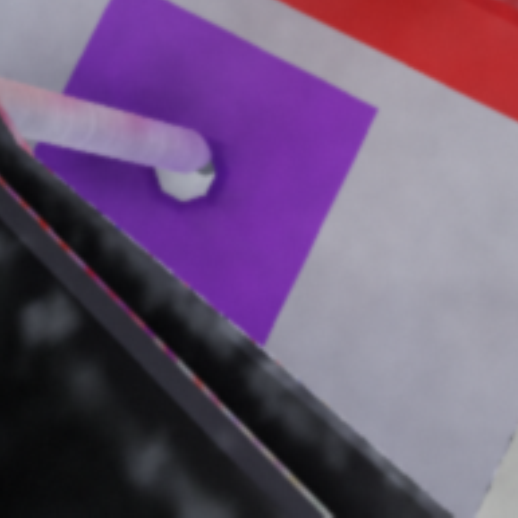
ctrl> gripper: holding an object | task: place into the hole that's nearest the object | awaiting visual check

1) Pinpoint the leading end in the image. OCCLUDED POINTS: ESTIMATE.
(201, 155)

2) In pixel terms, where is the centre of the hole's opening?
(184, 171)

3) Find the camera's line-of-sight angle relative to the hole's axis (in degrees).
3

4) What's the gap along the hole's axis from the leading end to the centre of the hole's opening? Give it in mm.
Hard to tell from nearly end-on: roughly 0 to 7 mm. A side view would help.

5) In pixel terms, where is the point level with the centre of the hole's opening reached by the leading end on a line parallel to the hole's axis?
(202, 154)

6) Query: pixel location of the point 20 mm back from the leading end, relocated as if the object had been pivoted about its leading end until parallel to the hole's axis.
(194, 160)

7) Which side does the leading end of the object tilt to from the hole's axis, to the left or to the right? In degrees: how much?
22 degrees right

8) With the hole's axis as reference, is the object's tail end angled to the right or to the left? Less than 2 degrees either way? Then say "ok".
left

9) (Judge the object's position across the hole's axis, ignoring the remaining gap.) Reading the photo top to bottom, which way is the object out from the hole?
Toward the top

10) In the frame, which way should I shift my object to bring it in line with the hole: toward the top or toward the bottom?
bottom

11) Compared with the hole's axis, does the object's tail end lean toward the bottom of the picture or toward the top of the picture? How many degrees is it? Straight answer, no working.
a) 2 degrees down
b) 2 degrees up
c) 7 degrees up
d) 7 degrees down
c

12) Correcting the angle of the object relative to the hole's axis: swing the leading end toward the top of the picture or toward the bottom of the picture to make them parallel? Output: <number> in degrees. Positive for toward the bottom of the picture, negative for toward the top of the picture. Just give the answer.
-7

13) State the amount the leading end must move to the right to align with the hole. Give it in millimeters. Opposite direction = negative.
-2.2

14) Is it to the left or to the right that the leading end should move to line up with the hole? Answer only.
left
